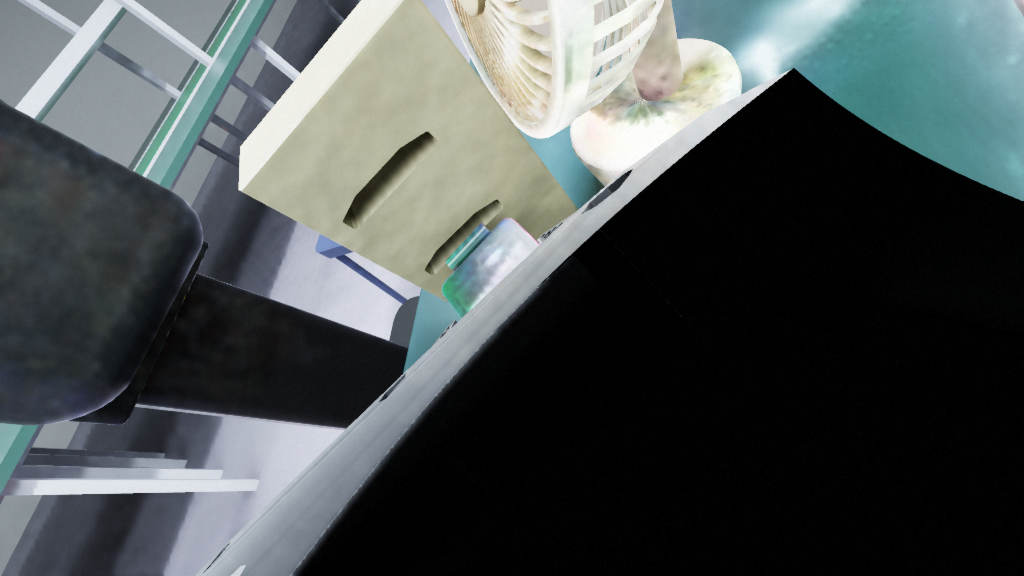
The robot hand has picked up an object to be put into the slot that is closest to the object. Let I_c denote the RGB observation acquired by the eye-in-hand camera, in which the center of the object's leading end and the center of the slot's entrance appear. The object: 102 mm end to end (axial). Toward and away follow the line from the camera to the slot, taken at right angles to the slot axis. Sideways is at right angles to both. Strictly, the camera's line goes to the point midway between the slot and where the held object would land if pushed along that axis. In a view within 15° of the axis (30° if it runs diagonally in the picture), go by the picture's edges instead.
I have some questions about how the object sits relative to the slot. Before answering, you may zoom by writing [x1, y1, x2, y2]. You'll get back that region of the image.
[370, 150, 520, 300]
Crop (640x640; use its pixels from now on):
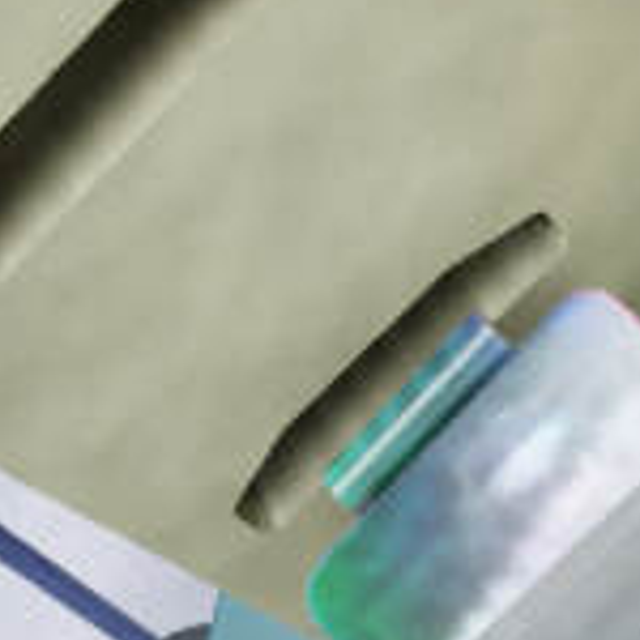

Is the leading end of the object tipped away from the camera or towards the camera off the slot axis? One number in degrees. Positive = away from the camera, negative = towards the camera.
-11

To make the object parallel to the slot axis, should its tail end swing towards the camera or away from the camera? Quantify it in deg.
11 degrees towards

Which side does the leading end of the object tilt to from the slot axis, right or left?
left

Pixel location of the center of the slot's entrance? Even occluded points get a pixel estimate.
[391, 372]

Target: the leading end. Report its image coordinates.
[406, 395]

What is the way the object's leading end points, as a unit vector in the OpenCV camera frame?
[-0.59, -0.66, 0.47]

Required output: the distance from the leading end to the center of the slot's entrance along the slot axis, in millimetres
5.0

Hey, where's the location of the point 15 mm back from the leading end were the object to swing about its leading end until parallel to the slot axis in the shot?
[454, 472]

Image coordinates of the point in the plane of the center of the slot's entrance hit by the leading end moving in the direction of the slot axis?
[391, 371]
